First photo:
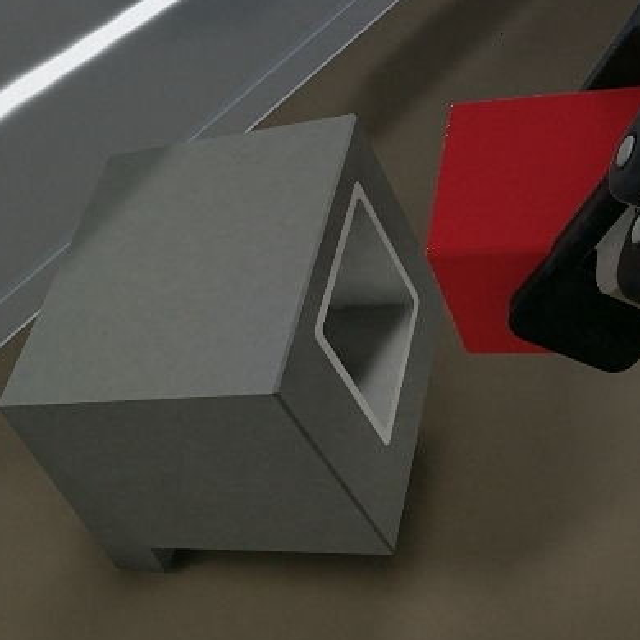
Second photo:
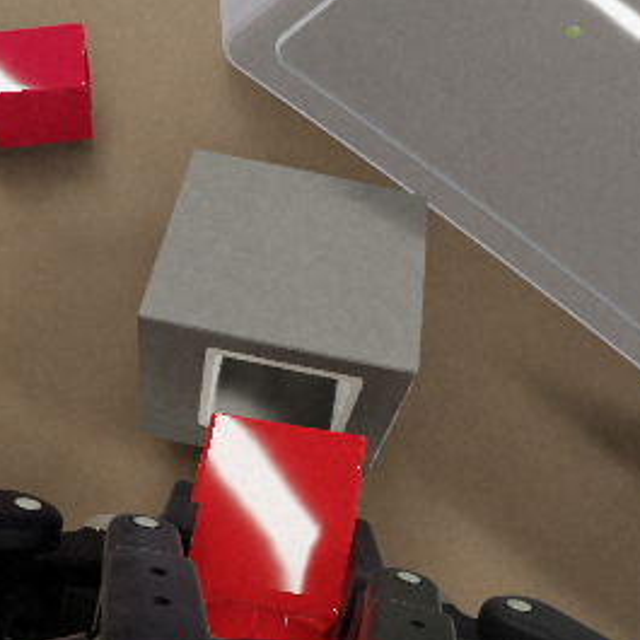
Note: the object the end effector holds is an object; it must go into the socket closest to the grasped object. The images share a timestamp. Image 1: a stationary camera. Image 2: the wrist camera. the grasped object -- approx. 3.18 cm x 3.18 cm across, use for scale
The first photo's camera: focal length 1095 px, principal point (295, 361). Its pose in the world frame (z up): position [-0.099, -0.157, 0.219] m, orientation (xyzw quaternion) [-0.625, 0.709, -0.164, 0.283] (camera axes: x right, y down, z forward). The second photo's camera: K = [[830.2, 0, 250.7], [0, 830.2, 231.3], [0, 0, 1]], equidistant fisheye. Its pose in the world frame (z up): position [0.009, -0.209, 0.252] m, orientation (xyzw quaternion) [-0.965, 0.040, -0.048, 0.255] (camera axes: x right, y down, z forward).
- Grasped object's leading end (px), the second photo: (286, 454)

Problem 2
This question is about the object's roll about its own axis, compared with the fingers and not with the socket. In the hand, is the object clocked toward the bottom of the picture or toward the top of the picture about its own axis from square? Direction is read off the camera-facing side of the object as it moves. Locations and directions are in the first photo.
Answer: Down

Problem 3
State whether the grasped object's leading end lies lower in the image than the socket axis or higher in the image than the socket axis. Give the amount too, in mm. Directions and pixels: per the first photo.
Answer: Higher, 13.6 mm

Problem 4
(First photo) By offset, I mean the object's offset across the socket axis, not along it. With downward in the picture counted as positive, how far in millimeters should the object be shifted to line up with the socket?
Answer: +13.6 mm

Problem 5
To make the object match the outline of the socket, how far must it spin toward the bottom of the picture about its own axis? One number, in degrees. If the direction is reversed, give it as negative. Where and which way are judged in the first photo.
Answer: -6

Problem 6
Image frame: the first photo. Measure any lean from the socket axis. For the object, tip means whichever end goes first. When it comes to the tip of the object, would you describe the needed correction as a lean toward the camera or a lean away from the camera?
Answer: Away

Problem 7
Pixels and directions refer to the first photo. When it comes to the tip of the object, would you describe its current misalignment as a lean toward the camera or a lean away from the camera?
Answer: Toward
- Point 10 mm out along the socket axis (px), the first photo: (421, 311)
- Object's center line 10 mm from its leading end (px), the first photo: (516, 229)
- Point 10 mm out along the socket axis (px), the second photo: (268, 438)
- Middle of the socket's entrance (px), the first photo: (372, 315)
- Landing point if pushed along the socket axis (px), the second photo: (300, 372)
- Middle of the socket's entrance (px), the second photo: (275, 404)

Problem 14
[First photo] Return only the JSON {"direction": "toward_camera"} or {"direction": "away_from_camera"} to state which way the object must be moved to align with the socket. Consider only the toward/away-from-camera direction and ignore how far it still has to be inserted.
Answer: {"direction": "away_from_camera"}
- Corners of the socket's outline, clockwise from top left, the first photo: (358, 194), (414, 301), (386, 432), (321, 331)
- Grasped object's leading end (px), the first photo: (459, 232)
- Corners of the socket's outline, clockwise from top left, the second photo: (215, 353), (353, 382), (327, 447), (206, 422)

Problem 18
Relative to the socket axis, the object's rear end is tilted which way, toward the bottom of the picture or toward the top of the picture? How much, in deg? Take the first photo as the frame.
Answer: Down, 4°
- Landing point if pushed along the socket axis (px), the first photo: (345, 245)
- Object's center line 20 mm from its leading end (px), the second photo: (269, 540)

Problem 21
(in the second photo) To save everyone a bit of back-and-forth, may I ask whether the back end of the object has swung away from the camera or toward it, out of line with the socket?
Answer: Away

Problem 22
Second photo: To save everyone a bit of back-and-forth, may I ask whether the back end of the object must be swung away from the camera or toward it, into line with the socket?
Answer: Toward
